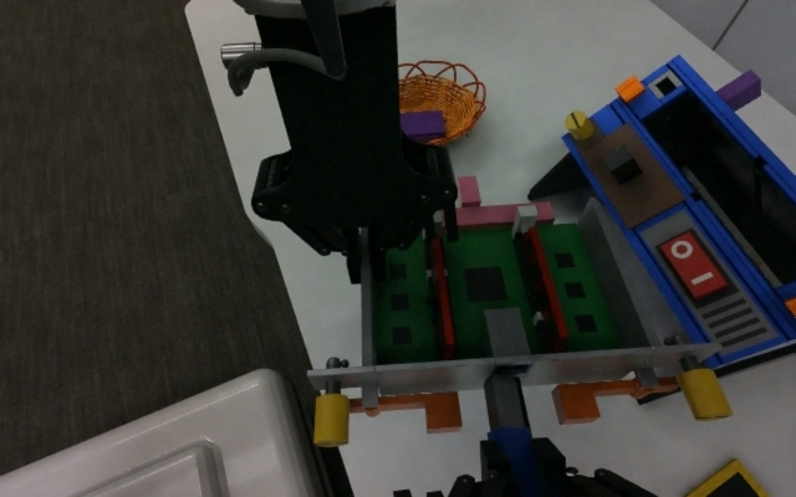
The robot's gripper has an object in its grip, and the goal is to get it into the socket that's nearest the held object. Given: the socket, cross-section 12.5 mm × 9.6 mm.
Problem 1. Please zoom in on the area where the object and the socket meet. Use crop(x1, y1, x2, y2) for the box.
crop(440, 360, 570, 490)
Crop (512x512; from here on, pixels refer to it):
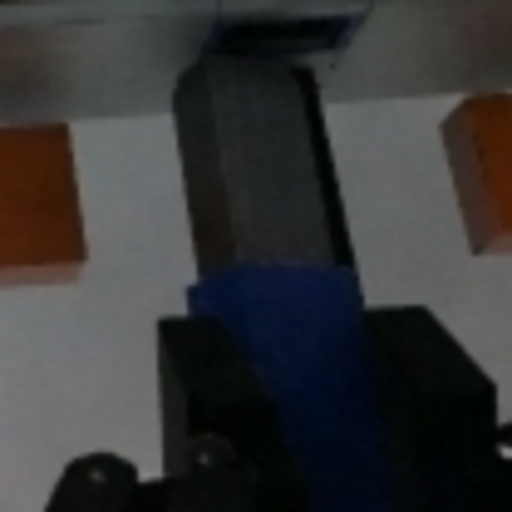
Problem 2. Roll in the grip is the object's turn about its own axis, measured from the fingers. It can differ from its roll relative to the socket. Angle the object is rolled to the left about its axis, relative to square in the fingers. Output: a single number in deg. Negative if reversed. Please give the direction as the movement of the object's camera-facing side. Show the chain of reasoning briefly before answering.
Across its leading end, its midline runs from (188, 63) to (271, 70)
Square in the fingers, that would run from (182, 68) to (277, 64)
So it's rolled about 21° to the right
So: -21
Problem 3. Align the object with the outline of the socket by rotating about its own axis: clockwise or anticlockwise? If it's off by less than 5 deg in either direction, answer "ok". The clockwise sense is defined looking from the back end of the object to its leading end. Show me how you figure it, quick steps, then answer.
Across its leading end, its midline runs from (188, 63) to (271, 70)
Matched to the socket, that would run from (182, 69) to (277, 64)
So it's rolled about 21° clockwise
So: Anticlockwise
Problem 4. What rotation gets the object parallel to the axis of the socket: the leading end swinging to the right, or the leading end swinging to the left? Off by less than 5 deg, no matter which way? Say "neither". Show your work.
Leading end at (230, 66)
30 mm back along its center line: (279, 347)
If it were straight, that would be at (282, 348)
The difference has a component of 3.3 px to the left
At about 9.64 px/mm, that's 3.3 / 9.64 = 0.3 mm
Its back end leans asin(0.3 / 30) = 1° that way, so its leading end points to the right
So: neither
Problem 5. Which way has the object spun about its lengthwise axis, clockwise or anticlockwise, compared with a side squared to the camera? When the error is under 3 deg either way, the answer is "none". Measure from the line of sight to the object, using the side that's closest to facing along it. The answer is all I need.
Clockwise
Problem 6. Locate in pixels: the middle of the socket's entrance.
(281, 37)
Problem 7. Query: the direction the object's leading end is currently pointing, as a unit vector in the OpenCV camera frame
[-0.04, -0.82, 0.58]
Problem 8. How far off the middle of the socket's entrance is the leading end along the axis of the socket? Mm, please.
2.6 mm
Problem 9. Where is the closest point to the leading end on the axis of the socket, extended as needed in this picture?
(285, 59)
